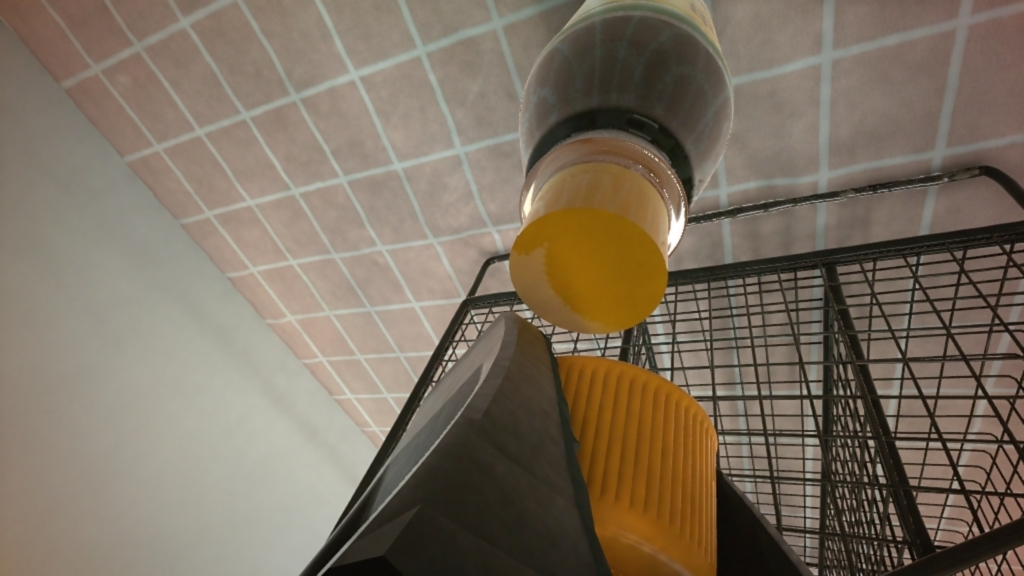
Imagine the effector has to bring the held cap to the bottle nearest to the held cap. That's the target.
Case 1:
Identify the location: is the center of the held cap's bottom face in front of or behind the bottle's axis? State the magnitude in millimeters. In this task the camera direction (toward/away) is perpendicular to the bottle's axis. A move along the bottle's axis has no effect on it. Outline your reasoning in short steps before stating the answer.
Leading end at (596, 428), bottle at (585, 277)
Gap along the axis ≈ 19.3 mm
Pushed straight on, it lands at (610, 335)
Its miss has a component of 52.4 px away from the viewer
Scale that way ≈ 4.47 px/mm
Offset = 52.4 / 4.47 = 11.7 mm
Answer: 11.7 mm behind

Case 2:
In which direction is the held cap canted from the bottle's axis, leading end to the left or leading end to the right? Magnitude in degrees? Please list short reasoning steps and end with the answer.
Leading end at (596, 428)
10 mm back along its center line: (586, 495)
If it were straight, that would be at (587, 494)
The difference has a component of 0.6 px to the left
At about 8.04 px/mm, that's 0.6 / 8.04 = 0.1 mm
Its tail end leans asin(0.1 / 10) = 1° that way, so its leading end points to the right
Answer: 1° right

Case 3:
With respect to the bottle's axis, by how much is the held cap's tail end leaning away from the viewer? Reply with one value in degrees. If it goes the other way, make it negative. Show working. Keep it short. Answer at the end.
If it were straight, the held cap would be seen about 55° from end-on
It's seen about 57° from end-on
Its tail end leans 57 - 55 = 2° away from the viewer, so its leading end points toward the viewer
Answer: 2

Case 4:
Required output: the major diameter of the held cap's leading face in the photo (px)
229

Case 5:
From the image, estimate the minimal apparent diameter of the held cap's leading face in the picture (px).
127

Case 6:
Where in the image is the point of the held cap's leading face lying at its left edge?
(491, 402)

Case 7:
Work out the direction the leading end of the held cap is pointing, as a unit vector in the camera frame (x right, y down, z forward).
[0.27, -0.64, 0.72]
